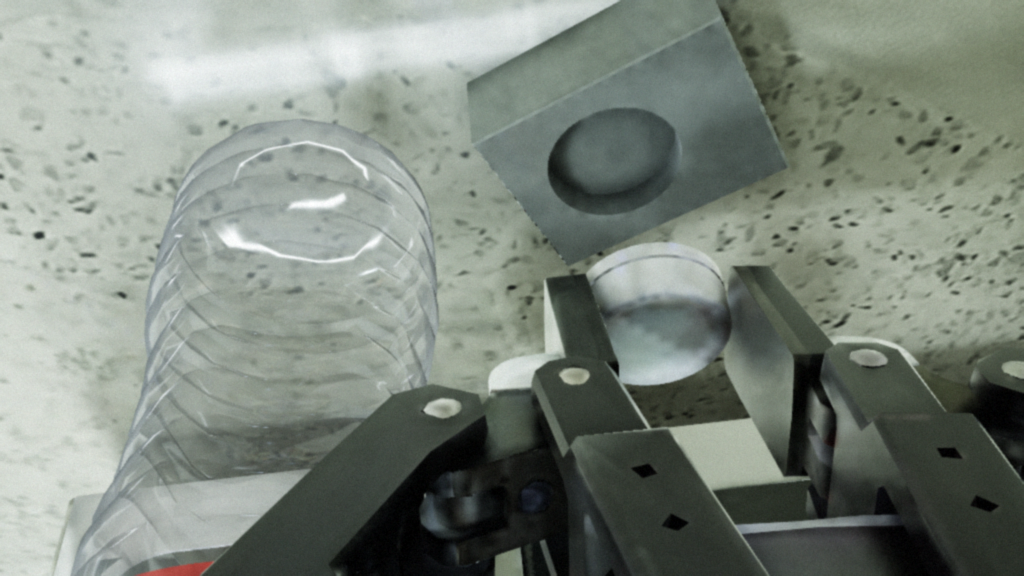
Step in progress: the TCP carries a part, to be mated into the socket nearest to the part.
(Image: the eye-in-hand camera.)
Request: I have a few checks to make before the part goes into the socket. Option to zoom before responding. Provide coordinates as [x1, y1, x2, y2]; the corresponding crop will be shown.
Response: [470, 40, 850, 420]
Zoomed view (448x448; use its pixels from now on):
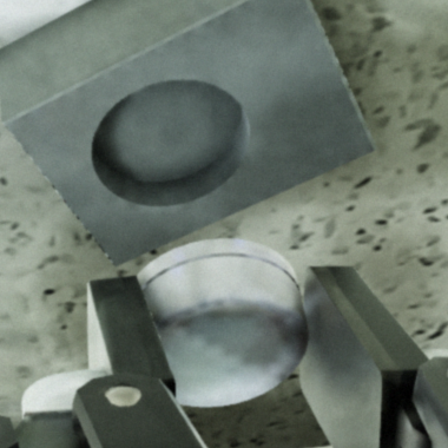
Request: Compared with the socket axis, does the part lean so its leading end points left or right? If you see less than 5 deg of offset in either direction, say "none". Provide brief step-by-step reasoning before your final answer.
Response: Leading end at (209, 299)
10 mm back along its center line: (220, 347)
If it were straight, that would be at (221, 347)
The difference has a component of 0.1 px left
At about 6.61 px/mm, that's 0.1 / 6.61 = 0.0 mm
Its back end leans asin(0.0 / 10) = 0° that way
=> none
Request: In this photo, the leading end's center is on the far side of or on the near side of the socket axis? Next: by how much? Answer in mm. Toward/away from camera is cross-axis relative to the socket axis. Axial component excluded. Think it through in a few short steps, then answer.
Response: Leading end at (209, 299), socket at (170, 146)
Gap along the axis ≈ 35.8 mm
Pushed straight in, it lands at (173, 154)
Its miss has a component of 8.8 px to the far side
Scale that way ≈ 4.2 px/mm
Offset = 8.8 / 4.2 = 2.1 mm
=> Far side, 2.1 mm
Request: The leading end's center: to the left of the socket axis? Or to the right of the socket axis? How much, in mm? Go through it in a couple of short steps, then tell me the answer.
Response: Leading end at (209, 299), socket at (170, 146)
Gap along the axis ≈ 35.8 mm
Pushed straight in, it lands at (173, 154)
Its miss has a component of 1.1 px right
Scale that way ≈ 5.59 px/mm
Offset = 1.1 / 5.59 = 0.2 mm
=> Right, 0.2 mm
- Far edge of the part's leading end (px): (222, 353)
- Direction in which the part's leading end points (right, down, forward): [-0.08, -0.73, 0.68]
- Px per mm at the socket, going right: 5.6
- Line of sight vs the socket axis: 41 deg
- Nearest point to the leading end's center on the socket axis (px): (206, 291)
